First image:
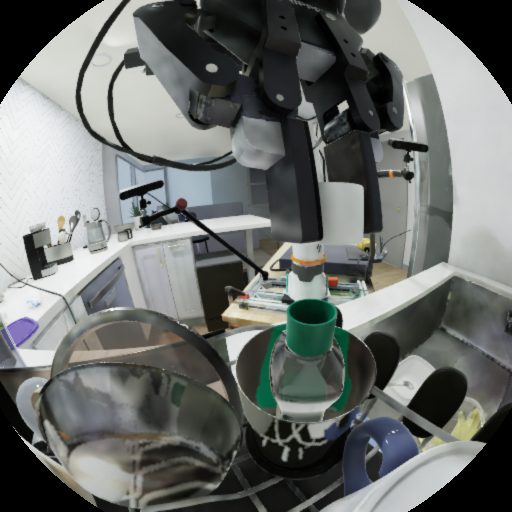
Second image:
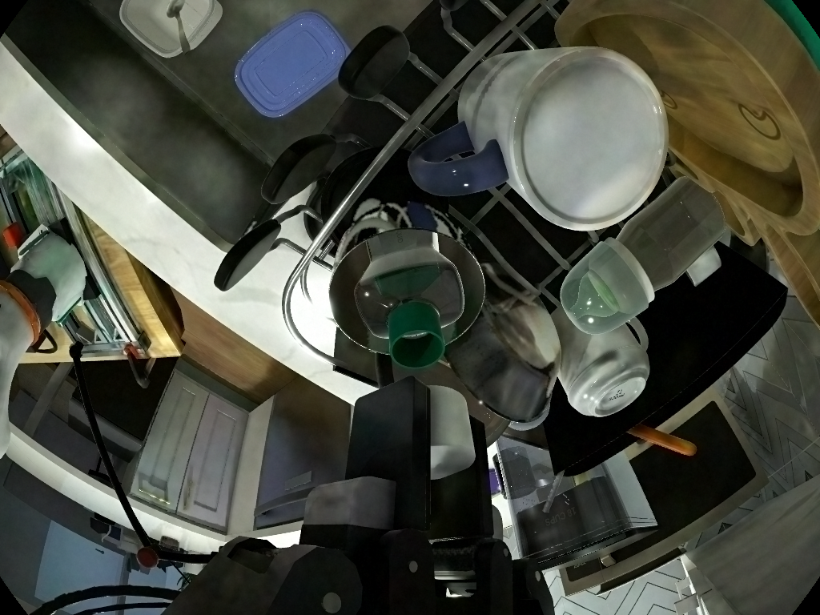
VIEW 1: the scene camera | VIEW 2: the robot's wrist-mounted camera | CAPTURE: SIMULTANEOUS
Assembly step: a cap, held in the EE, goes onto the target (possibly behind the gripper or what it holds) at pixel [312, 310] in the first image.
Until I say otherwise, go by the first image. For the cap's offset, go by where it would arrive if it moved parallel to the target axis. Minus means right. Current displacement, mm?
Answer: -5.1 mm
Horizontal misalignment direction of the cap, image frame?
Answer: right
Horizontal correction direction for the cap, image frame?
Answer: left
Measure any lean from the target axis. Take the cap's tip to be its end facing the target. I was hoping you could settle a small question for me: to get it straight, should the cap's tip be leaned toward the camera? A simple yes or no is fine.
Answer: No
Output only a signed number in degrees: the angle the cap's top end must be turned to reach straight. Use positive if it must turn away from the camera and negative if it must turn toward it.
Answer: -3
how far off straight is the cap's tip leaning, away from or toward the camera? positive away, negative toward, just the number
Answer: -3°
